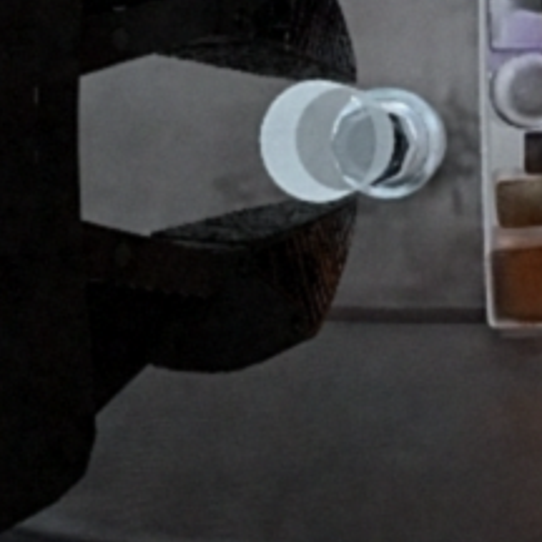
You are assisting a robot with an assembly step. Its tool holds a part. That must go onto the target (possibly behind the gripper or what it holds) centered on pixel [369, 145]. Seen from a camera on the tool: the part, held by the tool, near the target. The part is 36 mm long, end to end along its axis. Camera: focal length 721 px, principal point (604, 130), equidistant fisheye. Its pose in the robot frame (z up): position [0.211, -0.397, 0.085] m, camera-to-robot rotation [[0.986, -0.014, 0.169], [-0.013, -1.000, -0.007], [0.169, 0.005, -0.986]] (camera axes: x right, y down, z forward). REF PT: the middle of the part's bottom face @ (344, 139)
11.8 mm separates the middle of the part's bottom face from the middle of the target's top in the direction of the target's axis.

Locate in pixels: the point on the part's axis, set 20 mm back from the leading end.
(329, 140)
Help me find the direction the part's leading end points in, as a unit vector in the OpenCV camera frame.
[-0.16, 0.00, 0.99]
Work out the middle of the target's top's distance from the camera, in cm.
23.2 cm
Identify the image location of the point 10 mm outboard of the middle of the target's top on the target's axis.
(364, 146)
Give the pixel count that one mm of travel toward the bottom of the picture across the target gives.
3.2
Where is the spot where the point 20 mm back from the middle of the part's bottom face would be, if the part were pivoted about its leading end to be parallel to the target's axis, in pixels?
(330, 140)
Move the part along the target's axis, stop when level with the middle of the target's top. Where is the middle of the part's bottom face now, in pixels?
(351, 138)
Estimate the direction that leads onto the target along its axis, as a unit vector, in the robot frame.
[0.00, 0.00, -1.00]
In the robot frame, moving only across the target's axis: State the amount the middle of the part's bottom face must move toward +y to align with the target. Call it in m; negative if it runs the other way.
-0.0023
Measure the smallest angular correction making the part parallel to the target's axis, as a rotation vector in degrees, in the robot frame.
[0, 1, 0]
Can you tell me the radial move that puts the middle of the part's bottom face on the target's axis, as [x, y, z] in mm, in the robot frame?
[6.0, -2.3, 0.0]
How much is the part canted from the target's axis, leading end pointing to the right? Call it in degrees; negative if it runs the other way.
1
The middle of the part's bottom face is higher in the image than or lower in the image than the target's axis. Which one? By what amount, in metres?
0.0023 m higher
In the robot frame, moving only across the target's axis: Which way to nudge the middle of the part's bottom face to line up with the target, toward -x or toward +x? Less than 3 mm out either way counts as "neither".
+x
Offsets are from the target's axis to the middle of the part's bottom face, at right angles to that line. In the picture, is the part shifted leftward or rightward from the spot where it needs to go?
It's shifted leftward.
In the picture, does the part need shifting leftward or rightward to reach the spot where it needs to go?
It needs shifting rightward.
